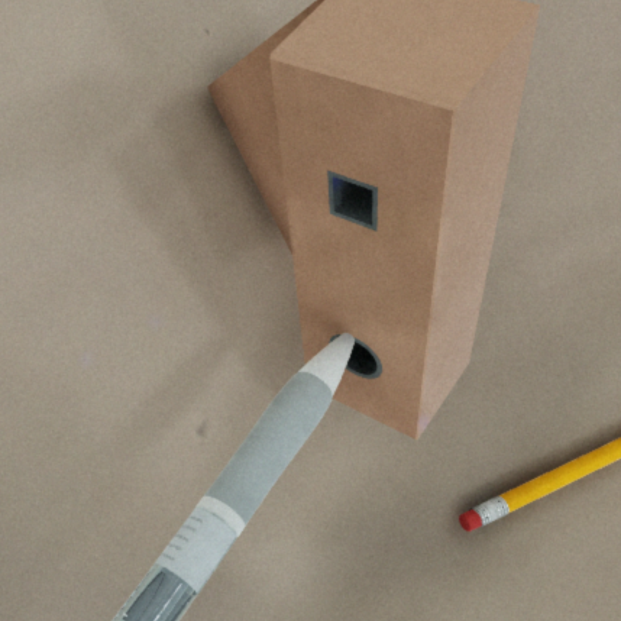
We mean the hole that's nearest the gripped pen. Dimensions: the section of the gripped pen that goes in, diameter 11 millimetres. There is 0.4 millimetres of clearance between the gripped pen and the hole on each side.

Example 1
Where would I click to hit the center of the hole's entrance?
(355, 356)
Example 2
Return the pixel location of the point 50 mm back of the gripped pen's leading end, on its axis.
(226, 508)
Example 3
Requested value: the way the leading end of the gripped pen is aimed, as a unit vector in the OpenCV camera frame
[0.56, -0.74, 0.37]
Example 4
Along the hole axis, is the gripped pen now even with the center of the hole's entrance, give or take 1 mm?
Yes
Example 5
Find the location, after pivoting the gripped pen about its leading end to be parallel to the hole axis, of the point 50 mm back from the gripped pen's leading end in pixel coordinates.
(220, 505)
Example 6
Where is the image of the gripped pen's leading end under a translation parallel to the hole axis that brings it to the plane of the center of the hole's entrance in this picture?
(349, 336)
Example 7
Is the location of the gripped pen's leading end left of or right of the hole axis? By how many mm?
Left, 4.0 mm
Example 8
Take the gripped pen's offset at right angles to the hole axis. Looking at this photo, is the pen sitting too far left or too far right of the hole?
It's sitting too far left.
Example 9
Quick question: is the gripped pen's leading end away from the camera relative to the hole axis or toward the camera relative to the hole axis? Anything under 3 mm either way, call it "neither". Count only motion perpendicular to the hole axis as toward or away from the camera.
Toward
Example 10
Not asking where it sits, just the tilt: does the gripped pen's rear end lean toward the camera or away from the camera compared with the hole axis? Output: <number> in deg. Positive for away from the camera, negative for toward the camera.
-1
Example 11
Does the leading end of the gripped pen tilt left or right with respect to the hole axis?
Left
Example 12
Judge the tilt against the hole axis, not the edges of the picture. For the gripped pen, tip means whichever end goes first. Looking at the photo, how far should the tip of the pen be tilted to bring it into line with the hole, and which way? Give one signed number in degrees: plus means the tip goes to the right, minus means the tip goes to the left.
2°
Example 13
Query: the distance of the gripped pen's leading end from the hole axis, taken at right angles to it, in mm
7.0 mm
